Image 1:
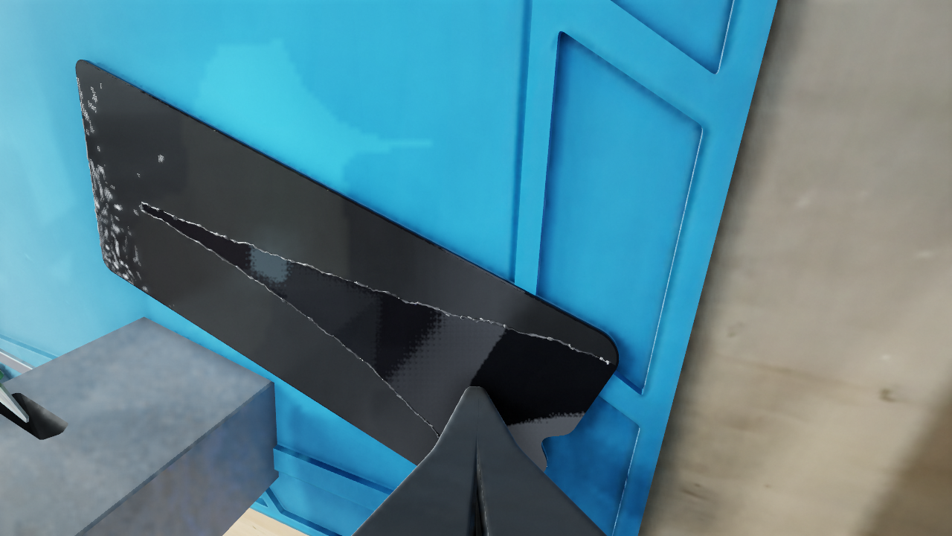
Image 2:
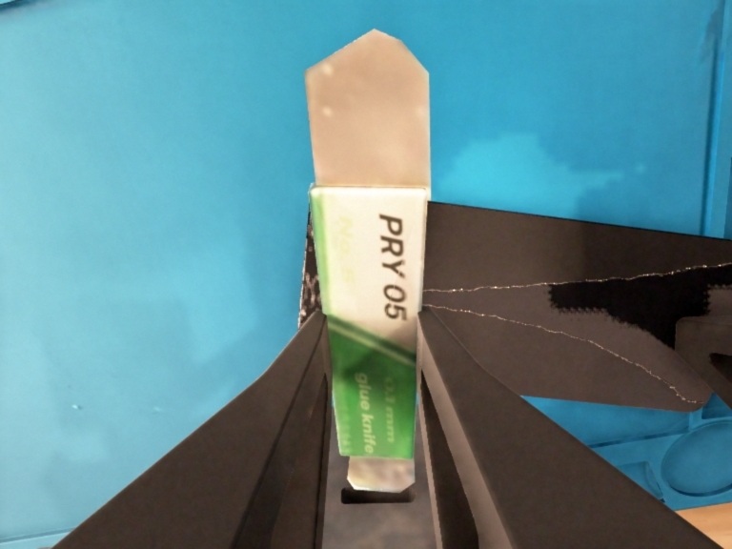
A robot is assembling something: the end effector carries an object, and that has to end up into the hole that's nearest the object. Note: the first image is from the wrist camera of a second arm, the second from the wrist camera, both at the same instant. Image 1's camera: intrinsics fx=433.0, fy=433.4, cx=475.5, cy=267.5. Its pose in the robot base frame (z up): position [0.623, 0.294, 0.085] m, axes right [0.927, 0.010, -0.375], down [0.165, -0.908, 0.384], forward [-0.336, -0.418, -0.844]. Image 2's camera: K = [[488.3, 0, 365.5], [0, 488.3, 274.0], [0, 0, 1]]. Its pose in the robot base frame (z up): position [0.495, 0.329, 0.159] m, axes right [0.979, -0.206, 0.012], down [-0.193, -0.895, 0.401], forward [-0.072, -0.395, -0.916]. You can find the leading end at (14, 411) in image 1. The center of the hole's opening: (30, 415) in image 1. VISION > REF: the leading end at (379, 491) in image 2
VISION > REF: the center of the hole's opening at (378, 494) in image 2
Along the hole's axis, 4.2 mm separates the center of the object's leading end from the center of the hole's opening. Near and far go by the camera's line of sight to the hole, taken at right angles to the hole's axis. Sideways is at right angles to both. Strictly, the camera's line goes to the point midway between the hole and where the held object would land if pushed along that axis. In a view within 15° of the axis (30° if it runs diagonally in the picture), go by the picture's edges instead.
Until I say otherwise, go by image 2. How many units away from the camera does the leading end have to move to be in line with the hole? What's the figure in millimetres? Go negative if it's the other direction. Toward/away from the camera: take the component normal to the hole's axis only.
2.6

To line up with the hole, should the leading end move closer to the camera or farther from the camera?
farther

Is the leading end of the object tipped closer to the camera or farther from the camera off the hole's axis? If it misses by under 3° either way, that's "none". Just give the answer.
farther

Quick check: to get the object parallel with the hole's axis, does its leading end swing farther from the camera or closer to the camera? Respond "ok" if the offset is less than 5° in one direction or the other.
closer

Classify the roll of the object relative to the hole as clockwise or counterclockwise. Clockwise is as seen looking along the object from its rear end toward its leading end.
clockwise
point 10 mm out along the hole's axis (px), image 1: (19, 389)
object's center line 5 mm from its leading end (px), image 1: (3, 400)
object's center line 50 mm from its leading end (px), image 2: (377, 372)
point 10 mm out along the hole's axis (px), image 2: (378, 470)
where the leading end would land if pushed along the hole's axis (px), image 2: (379, 501)
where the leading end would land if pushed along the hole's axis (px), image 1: (19, 422)
